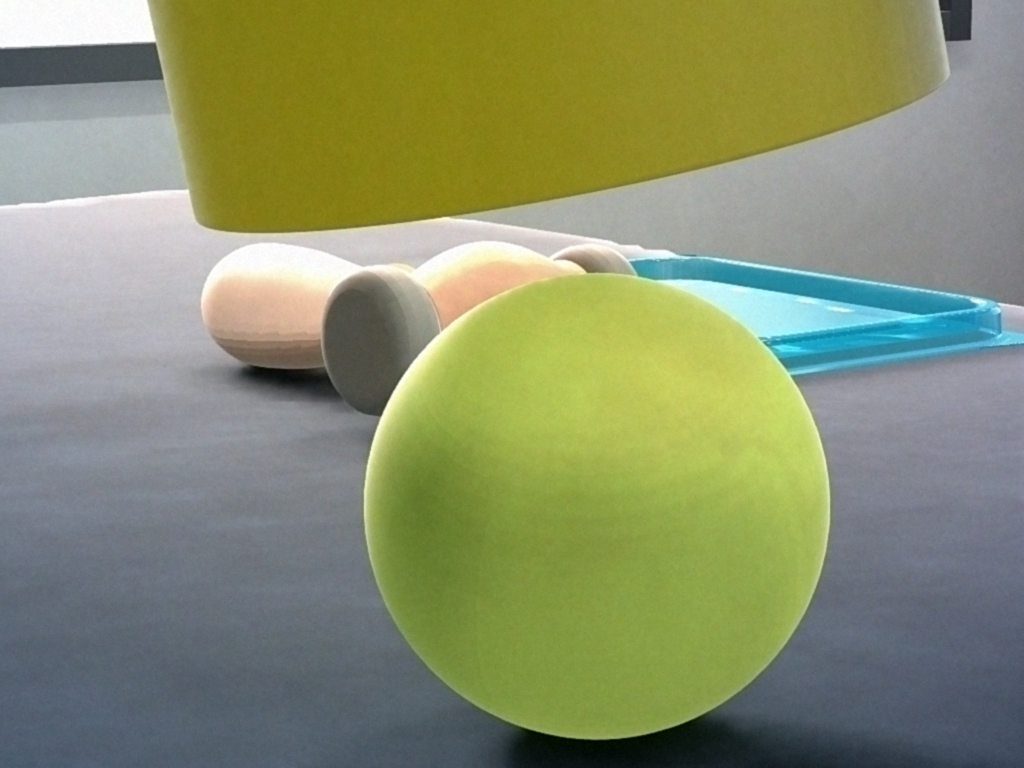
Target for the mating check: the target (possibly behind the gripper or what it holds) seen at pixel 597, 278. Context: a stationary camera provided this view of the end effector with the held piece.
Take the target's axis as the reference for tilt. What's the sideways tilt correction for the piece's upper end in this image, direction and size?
Right, 11°
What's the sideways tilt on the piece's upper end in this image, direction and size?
Left, 11°
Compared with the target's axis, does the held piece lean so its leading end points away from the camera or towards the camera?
Away
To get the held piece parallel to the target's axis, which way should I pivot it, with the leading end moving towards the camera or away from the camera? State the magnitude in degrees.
Towards, 2 degrees
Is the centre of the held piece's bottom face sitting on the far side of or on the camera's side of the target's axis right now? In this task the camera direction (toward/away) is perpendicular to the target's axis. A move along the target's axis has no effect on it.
Camera's side
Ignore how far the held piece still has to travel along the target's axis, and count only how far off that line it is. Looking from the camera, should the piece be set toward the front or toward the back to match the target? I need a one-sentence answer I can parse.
It should be set toward the back.
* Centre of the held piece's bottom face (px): (568, 146)
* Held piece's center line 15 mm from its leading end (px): (547, 36)
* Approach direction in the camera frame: [0.00, 0.99, 0.17]
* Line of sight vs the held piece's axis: 84 degrees
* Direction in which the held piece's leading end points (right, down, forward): [0.19, 0.96, 0.19]
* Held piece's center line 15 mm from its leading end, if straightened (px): (568, 34)
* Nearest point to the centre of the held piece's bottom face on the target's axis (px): (597, 142)
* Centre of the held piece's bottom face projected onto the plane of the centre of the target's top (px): (568, 283)
